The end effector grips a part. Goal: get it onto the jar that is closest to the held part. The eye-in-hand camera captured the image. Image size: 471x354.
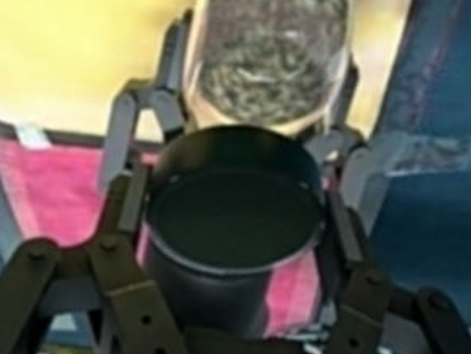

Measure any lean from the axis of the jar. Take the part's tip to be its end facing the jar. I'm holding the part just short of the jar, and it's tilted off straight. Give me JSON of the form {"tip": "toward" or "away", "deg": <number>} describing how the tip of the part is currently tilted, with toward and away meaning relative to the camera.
{"tip": "away", "deg": 3}

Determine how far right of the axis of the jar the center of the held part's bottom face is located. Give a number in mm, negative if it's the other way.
-5.1

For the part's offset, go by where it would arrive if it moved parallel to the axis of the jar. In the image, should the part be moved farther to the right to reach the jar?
Yes

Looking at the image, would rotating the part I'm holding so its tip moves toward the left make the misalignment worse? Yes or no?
Yes

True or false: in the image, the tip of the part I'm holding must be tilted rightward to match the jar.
True

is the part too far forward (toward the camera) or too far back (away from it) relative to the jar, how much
too far back, 6.5 mm

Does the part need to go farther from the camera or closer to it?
Closer to the camera, by 6.5 mm.
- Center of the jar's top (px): (259, 101)
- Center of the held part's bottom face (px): (236, 184)
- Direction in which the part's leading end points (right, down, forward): [0.01, -0.60, 0.80]
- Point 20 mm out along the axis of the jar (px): (255, 136)
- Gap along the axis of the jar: 39.5 mm
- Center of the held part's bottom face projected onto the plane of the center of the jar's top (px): (246, 110)
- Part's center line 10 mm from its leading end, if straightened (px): (233, 206)
